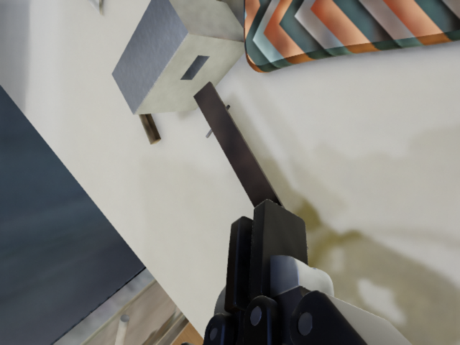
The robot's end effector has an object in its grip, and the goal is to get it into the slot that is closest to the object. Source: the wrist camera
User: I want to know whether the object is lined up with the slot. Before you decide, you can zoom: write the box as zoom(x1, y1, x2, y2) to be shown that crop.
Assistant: zoom(130, 30, 270, 170)
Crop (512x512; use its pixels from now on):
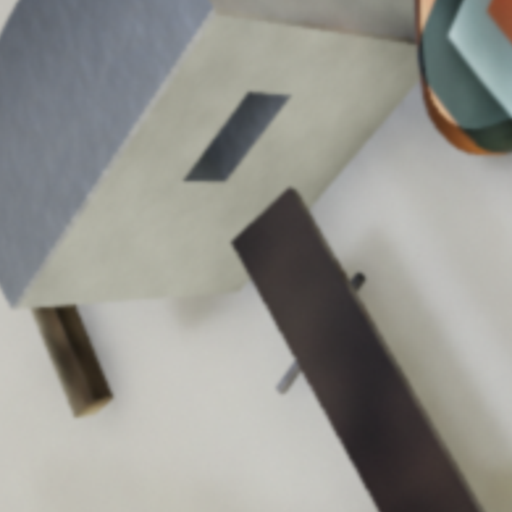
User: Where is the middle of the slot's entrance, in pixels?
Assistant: (236, 139)
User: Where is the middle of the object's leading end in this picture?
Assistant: (262, 214)
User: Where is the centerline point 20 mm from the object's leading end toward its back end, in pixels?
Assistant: (337, 344)
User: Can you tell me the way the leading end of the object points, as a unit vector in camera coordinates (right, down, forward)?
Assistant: [-0.48, -0.85, 0.23]
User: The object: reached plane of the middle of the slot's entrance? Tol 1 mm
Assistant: no
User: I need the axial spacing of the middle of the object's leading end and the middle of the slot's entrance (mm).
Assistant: 10.6
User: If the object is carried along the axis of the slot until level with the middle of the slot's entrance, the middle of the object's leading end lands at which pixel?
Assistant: (223, 149)
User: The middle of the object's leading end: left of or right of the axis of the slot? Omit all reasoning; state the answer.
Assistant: left
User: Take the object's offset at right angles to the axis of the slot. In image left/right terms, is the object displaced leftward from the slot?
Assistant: Yes
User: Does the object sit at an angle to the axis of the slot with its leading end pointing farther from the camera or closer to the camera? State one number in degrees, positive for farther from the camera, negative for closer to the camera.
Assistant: +1
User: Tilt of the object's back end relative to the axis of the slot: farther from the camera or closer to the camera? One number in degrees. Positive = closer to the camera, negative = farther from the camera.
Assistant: +1
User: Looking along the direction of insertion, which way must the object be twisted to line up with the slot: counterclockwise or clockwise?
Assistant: counterclockwise
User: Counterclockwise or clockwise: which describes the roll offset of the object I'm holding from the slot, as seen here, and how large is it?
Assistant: Clockwise, 19°.
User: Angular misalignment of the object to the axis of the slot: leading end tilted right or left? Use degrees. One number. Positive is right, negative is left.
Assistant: +1
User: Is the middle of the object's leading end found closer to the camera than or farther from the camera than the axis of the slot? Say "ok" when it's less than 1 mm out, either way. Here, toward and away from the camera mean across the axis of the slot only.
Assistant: ok
